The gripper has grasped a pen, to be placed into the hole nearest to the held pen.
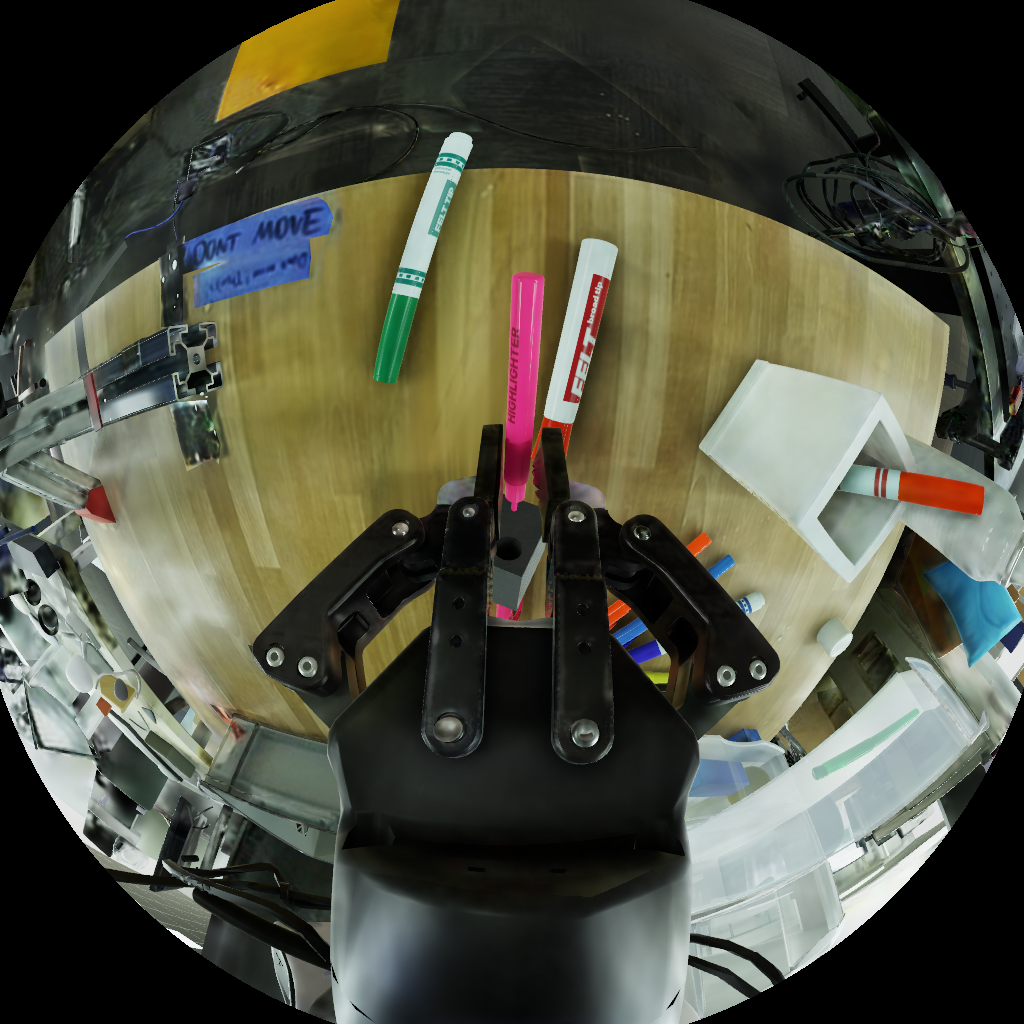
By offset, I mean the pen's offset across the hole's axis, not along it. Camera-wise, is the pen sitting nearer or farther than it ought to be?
farther
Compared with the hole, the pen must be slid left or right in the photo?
Left
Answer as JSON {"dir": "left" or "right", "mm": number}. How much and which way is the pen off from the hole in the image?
{"dir": "right", "mm": 1}
